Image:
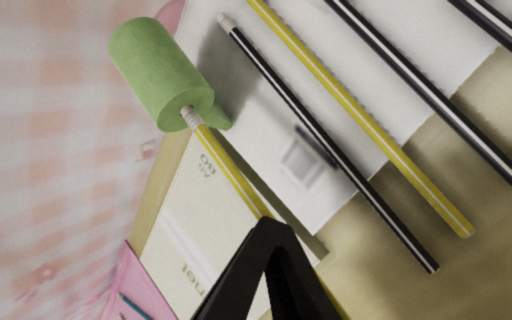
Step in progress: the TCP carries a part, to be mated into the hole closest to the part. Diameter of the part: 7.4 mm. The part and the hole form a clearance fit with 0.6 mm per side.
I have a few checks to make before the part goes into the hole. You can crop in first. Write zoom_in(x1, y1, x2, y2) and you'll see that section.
zoom_in(130, 60, 230, 160)
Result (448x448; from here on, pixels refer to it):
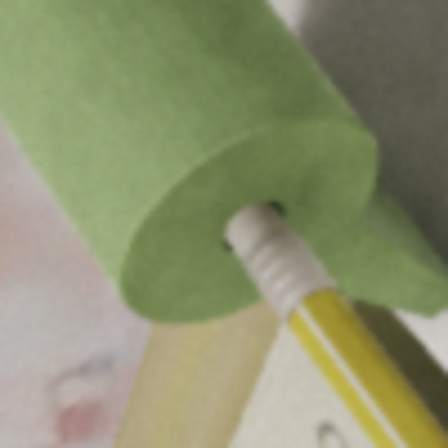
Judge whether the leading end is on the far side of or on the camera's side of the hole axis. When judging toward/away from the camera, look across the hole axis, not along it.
Camera's side
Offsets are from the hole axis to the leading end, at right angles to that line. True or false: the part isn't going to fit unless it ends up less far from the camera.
False
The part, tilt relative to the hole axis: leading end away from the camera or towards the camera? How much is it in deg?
6.2 deg away
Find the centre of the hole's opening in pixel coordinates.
[254, 227]
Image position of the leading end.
[248, 220]
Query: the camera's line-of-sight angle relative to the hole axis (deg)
60.5
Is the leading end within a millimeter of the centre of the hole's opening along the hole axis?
Yes
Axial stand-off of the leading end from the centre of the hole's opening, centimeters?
0.03 cm
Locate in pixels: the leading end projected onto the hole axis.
[256, 228]
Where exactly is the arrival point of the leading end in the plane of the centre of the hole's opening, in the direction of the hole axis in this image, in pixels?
[247, 218]
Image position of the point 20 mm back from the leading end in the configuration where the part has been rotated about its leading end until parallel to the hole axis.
[341, 348]
